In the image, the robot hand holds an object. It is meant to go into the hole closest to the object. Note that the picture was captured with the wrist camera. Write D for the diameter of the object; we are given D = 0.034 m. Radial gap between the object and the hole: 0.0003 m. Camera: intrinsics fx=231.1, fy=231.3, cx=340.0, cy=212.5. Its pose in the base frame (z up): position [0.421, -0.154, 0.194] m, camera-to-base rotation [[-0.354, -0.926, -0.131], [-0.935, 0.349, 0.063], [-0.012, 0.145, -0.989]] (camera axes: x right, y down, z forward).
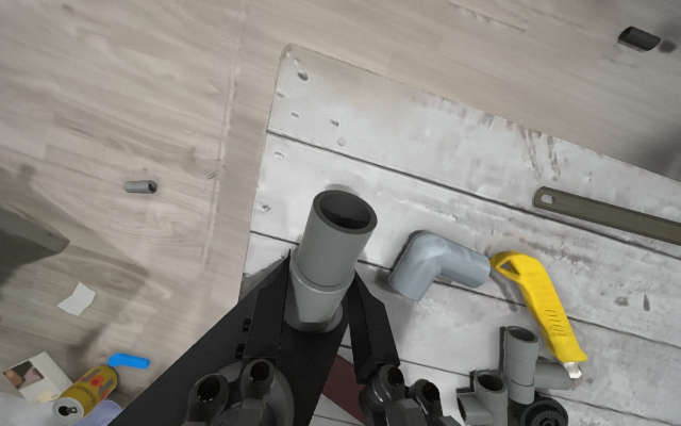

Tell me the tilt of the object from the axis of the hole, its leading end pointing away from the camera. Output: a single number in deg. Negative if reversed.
+12
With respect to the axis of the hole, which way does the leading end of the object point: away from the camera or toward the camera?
Away
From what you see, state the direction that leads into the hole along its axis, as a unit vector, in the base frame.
[-0.75, 0.60, -0.29]
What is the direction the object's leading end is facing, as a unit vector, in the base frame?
[-0.66, 0.57, -0.48]
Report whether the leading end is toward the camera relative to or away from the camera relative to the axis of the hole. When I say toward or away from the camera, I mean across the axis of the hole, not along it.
Toward
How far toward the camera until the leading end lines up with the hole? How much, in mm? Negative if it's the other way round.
-5.6
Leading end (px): (307, 303)
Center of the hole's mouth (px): (312, 304)
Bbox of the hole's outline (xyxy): [285, 284, 337, 328]
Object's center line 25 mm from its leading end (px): (316, 280)
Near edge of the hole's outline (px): (304, 326)
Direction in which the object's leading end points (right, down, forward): [-0.30, 0.74, 0.60]
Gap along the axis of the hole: 5.4 mm
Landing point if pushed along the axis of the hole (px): (305, 309)
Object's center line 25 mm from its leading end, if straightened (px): (317, 273)
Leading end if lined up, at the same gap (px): (314, 298)
